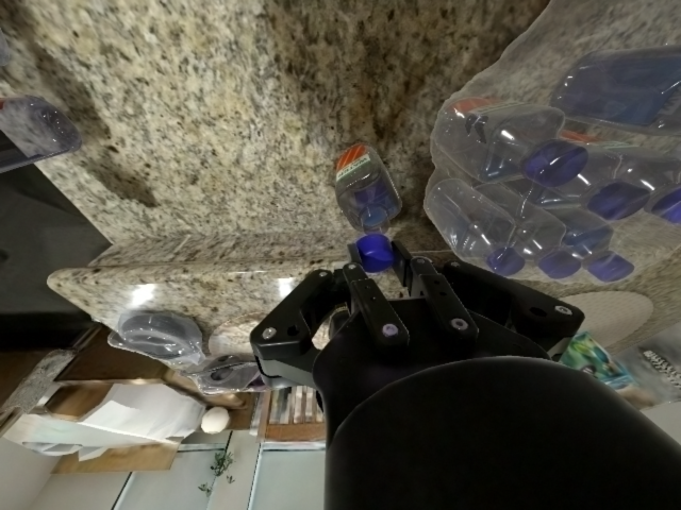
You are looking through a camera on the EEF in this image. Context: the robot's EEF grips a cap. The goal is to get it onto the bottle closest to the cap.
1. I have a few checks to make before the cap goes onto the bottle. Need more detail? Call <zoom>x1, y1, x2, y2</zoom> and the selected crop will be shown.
<zoom>300, 180, 410, 290</zoom>
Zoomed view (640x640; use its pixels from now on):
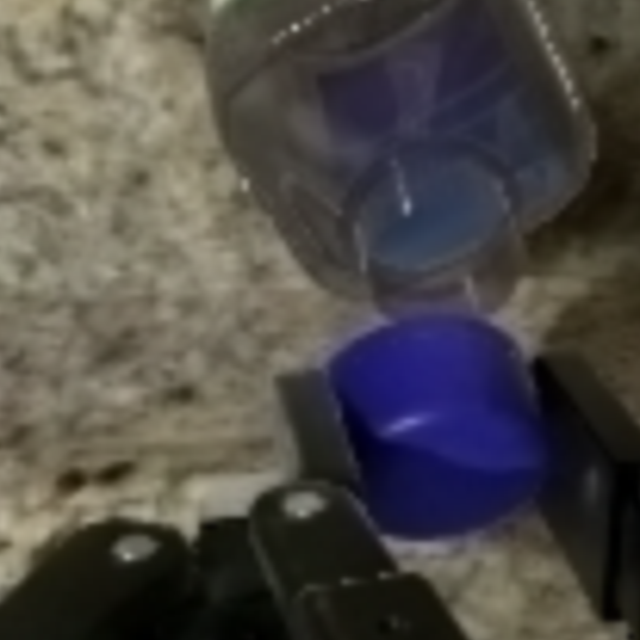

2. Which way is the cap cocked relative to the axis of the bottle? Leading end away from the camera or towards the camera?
towards

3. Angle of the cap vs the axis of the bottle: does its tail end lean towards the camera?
no

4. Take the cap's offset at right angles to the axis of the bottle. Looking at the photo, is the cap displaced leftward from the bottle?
Yes

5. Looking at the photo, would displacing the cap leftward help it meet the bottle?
No

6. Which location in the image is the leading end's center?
(420,388)

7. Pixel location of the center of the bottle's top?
(445,269)

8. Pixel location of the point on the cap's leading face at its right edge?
(527,361)

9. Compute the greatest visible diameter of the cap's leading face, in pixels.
217

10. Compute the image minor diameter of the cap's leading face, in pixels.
137

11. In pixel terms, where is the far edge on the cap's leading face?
(438,449)

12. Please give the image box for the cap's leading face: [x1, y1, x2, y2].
[313, 312, 527, 454]

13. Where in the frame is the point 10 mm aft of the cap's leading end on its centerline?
(432,441)

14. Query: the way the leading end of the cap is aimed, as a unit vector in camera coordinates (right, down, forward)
[-0.07, -0.77, 0.63]

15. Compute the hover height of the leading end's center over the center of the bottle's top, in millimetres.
27

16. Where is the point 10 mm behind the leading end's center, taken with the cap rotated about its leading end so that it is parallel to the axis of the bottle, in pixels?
(430,433)

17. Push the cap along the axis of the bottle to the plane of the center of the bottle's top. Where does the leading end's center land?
(395,284)
